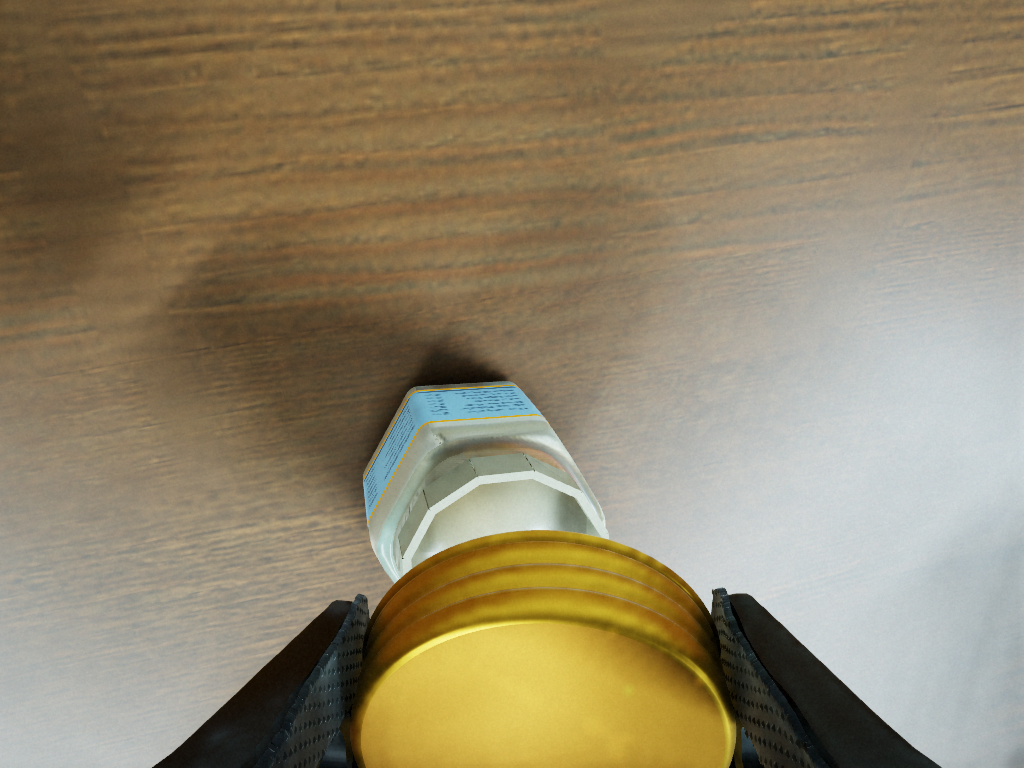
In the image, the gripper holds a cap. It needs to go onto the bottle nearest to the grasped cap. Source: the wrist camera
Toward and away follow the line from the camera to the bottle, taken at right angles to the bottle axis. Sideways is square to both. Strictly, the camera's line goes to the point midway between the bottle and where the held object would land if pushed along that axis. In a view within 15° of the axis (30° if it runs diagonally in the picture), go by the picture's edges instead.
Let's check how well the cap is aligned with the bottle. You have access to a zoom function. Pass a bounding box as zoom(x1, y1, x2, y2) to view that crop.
zoom(230, 170, 780, 720)
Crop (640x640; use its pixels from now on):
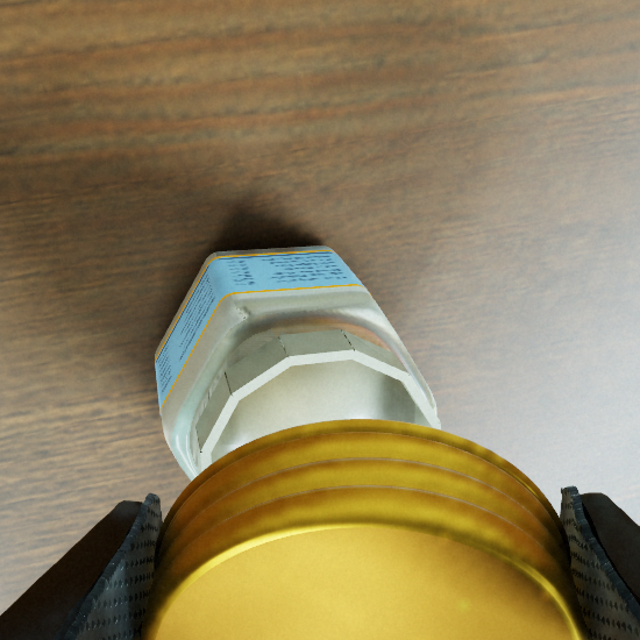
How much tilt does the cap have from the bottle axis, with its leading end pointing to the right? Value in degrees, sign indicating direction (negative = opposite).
+17.4
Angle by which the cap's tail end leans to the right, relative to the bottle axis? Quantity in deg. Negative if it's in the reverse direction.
-17.4
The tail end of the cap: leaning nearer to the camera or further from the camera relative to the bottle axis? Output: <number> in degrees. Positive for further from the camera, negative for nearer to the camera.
+8.4
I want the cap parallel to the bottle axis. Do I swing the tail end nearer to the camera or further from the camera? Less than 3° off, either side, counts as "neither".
nearer
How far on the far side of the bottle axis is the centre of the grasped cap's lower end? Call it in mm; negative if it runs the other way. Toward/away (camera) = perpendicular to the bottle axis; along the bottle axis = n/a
-9.4
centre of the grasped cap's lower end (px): (361, 576)
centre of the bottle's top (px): (324, 466)
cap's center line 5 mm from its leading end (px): (362, 618)
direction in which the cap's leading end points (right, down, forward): [0.02, -0.49, 0.87]
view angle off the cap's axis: 48.9°
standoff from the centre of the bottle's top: 37.3 mm
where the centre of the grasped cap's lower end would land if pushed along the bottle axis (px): (293, 414)
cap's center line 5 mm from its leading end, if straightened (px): (374, 608)
